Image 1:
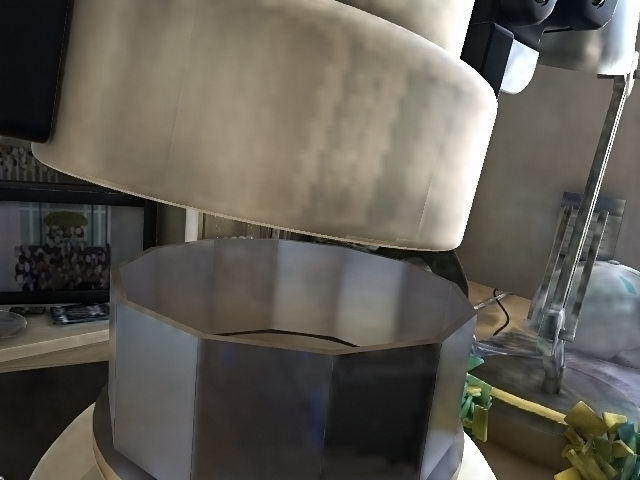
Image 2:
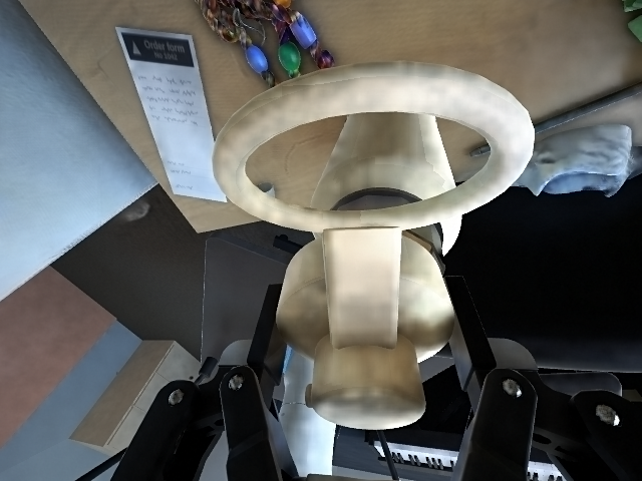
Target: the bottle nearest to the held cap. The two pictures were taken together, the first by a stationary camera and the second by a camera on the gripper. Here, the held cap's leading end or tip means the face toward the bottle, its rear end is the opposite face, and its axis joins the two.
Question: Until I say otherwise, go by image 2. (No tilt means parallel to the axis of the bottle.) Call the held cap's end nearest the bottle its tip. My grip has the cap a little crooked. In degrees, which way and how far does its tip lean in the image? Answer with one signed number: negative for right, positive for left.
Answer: 8°

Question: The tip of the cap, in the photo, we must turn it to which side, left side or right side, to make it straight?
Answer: right

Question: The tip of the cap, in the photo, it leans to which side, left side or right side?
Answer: left

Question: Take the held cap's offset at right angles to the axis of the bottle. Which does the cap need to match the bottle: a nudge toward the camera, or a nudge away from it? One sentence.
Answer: It needs a nudge away from the camera.

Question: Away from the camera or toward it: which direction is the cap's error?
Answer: Toward the camera.

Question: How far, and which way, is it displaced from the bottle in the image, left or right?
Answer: 7 mm left
